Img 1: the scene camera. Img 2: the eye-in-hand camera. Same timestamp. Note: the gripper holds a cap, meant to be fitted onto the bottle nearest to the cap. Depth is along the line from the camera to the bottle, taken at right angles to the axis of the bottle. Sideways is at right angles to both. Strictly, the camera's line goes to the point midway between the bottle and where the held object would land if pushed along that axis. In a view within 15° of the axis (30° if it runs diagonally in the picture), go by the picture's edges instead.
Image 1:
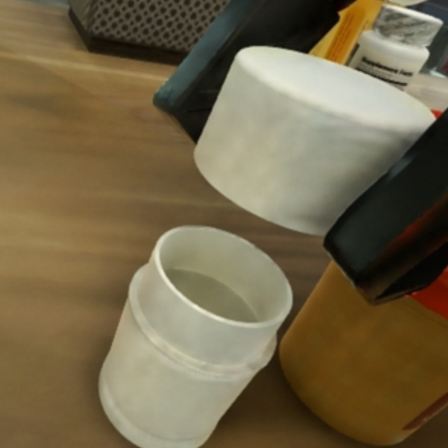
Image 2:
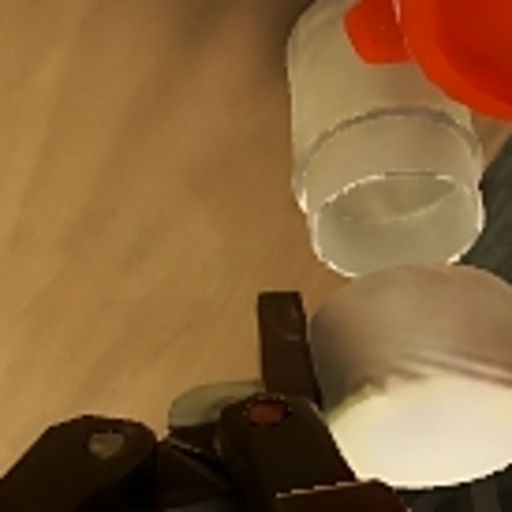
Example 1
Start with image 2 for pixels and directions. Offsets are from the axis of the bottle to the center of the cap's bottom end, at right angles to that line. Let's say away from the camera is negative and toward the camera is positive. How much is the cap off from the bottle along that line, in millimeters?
+3.2 mm
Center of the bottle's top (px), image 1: (223, 270)
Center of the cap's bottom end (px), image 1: (279, 180)
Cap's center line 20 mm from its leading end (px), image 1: (334, 78)
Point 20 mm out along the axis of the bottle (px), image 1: (264, 192)
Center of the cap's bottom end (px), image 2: (414, 327)
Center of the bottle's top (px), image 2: (396, 230)
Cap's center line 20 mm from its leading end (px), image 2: (432, 442)
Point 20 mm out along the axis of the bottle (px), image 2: (411, 327)
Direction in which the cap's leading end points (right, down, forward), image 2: [-0.02, -0.80, 0.60]
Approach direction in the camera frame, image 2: [-0.02, -0.80, 0.60]
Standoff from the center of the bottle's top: 22.1 mm
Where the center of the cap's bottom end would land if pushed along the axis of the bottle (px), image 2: (397, 218)
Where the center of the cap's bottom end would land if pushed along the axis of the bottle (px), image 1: (233, 266)
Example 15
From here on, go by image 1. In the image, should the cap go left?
Yes
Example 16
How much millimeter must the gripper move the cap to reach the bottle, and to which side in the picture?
1.4 mm to the left
